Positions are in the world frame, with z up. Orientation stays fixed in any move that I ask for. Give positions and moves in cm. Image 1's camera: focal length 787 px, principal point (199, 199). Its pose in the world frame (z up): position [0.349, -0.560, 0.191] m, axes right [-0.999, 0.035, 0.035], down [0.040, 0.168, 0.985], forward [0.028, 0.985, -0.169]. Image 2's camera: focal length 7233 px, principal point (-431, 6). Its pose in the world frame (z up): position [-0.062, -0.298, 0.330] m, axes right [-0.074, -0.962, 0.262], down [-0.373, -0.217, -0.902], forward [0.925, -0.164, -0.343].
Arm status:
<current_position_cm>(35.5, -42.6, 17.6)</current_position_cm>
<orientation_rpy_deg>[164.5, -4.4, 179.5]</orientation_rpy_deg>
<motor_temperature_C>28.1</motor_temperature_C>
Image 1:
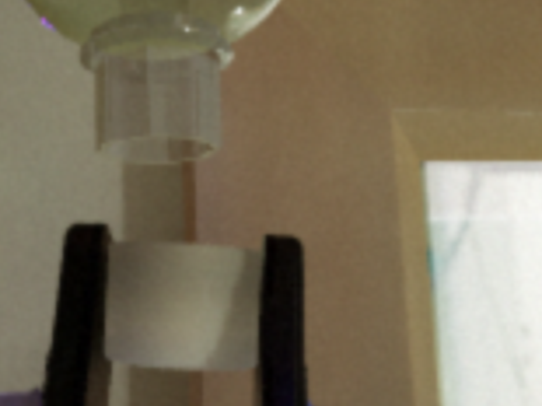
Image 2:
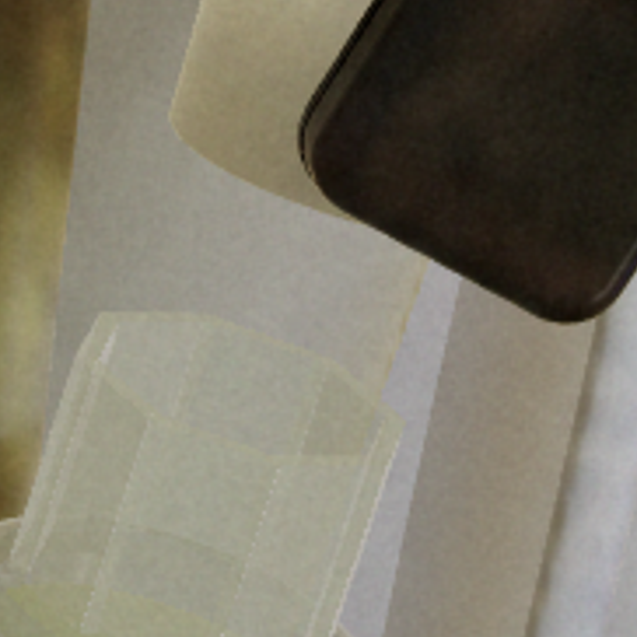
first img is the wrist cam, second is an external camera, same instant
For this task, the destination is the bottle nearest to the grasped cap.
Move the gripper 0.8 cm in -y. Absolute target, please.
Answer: (35.5, -43.4, 17.6)

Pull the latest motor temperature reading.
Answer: 28.1 C
